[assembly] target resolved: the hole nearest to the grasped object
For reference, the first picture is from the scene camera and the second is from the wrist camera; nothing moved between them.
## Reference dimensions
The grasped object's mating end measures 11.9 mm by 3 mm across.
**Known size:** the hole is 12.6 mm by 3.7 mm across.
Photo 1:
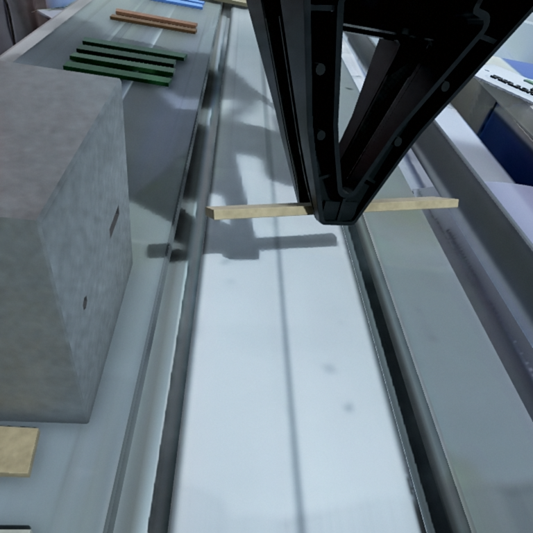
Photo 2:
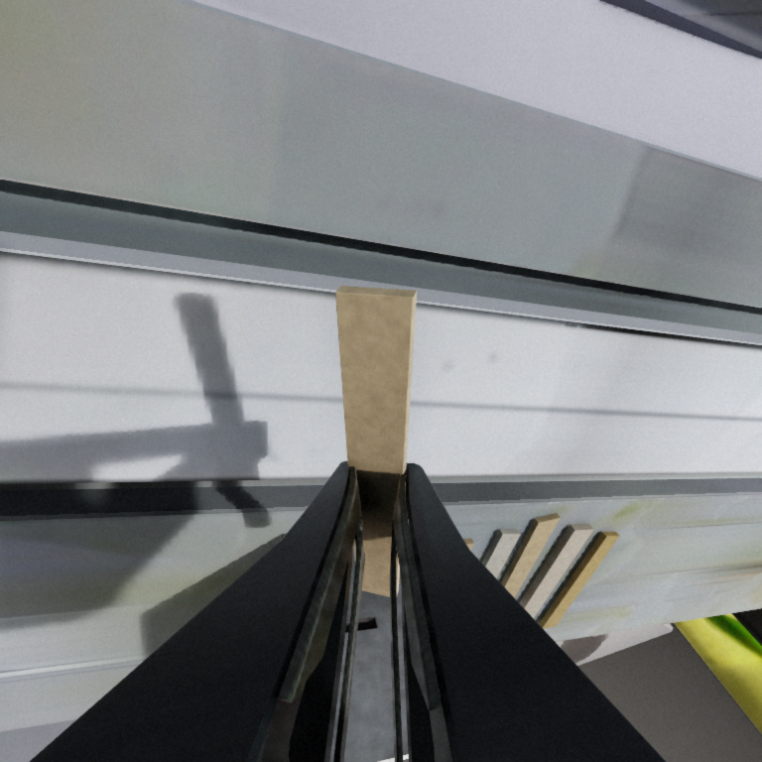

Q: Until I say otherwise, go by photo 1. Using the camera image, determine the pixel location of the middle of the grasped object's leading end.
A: [208, 213]

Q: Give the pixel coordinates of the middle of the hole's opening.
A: [114, 221]

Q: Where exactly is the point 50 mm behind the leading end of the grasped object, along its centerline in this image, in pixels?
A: [348, 206]

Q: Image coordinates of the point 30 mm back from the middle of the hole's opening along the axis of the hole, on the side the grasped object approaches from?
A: [209, 231]

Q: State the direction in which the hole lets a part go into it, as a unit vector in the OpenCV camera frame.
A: [-0.99, -0.09, -0.15]

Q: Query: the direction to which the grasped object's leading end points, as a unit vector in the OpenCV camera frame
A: [-0.95, 0.09, -0.29]

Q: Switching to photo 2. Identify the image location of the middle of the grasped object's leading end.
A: [377, 590]

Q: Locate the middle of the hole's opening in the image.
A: [357, 625]

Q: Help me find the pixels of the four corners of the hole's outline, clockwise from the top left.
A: [338, 621], [374, 617], [377, 628], [340, 633]

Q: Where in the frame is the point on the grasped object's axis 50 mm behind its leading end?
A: [375, 465]

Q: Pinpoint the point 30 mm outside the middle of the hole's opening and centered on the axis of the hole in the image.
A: [376, 567]

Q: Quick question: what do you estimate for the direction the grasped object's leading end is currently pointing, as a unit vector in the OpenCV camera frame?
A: [0.01, 0.81, 0.58]

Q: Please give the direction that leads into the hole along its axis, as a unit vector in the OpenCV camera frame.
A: [-0.21, 0.84, 0.50]

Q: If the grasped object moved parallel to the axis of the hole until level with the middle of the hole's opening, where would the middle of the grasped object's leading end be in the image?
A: [358, 645]

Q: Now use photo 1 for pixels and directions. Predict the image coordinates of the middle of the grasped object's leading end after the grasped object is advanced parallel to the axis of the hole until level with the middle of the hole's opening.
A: [113, 202]

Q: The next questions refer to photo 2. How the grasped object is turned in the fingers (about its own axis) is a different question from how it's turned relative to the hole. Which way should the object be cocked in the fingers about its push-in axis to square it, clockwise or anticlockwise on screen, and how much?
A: anticlockwise, 14°

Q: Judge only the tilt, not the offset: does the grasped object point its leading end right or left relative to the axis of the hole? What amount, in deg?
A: Right, 11°

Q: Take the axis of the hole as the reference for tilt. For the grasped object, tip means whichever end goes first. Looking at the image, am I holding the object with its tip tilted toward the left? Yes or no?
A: No

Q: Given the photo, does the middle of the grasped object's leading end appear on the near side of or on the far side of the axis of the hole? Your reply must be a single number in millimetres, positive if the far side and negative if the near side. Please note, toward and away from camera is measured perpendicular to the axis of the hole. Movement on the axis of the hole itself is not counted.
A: -6.0

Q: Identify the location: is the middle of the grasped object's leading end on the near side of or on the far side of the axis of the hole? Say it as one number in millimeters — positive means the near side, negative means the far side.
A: 6.0

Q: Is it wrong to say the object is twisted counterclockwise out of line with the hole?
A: Yes

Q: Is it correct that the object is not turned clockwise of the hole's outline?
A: No

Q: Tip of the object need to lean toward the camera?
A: Yes

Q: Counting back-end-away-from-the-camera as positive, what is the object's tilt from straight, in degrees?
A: -8 degrees
